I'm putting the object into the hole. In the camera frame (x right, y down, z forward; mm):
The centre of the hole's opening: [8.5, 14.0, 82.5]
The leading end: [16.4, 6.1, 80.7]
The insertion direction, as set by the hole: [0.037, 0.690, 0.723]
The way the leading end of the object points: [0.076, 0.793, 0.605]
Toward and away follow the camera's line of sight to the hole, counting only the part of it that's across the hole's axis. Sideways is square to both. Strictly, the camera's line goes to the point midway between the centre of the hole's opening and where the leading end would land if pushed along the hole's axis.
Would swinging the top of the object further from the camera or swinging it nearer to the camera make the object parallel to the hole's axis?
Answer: Nearer

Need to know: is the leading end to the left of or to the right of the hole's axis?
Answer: Right

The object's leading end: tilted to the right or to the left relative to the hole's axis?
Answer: Right

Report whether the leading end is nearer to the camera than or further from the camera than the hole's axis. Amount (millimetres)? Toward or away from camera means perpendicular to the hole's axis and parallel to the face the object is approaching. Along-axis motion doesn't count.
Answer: Further, 6.0 mm
